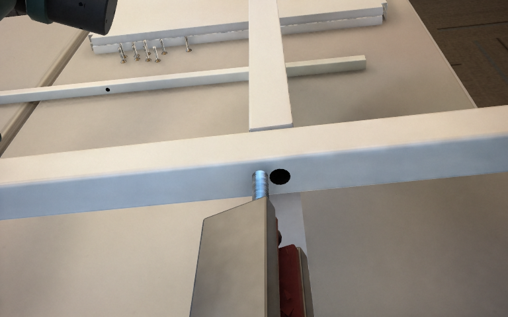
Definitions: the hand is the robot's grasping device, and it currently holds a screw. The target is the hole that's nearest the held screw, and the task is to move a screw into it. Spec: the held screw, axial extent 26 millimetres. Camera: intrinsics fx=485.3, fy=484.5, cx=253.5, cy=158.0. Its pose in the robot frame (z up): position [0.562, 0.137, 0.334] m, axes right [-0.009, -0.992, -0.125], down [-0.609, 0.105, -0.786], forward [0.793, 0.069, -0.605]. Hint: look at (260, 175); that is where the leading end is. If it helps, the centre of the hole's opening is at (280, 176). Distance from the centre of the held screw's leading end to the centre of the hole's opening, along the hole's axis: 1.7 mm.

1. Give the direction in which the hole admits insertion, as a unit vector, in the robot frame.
[1.00, 0.00, 0.00]
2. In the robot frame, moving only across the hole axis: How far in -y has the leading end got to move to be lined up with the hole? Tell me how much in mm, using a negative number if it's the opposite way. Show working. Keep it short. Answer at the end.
Move right ≈ 6.0 mm, along [0.00, -1.00, -0.06]
Move away from the camera ≈ 2.4 mm, along [0.00, 0.06, -1.00]
y: 6.0 × -1.0 + 2.4 × 0.06 = -5.9 mm
So: +5.9
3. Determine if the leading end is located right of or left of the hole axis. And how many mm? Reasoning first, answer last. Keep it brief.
Leading end at (260, 175), hole at (280, 176)
Gap along the axis ≈ 1.7 mm
Pushed straight in, it lands at (259, 171)
Its miss has a component of 19.8 px left
Scale that way ≈ 3.31 px/mm
Offset = 19.8 / 3.31 = 6.0 mm
So: left, 6.0 mm
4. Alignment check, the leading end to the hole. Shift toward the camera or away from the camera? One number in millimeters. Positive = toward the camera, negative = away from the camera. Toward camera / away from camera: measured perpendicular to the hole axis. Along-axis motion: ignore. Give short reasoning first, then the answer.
Leading end at (260, 175), hole at (280, 176)
Gap along the axis ≈ 1.7 mm
Pushed straight in, it lands at (259, 171)
Its miss has a component of 6.1 px toward the camera
Scale that way ≈ 2.55 px/mm
Offset = 6.1 / 2.55 = 2.4 mm
So: -2.4
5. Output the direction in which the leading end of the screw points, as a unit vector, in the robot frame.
[1.00, 0.00, 0.01]
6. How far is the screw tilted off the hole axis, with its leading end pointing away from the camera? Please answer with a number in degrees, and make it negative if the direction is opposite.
-1
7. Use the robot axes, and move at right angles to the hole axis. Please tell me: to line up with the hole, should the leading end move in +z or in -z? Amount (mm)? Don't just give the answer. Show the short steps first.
Move right ≈ 6.0 mm, along [0.00, -1.00, -0.06]
Move away from the camera ≈ 2.4 mm, along [0.00, 0.06, -1.00]
z: 6.0 × -0.06 + 2.4 × -1.0 = -2.8 mm
So: -z, 2.8 mm
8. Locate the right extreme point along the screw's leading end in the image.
(268, 174)
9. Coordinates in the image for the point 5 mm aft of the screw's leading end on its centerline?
(260, 186)
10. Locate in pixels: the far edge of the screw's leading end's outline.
(260, 181)
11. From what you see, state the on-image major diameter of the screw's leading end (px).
16 px
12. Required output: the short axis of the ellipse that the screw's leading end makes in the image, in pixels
12 px
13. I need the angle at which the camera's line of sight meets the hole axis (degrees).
40 deg
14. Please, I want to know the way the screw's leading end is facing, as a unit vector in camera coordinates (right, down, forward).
[-0.01, -0.62, 0.79]
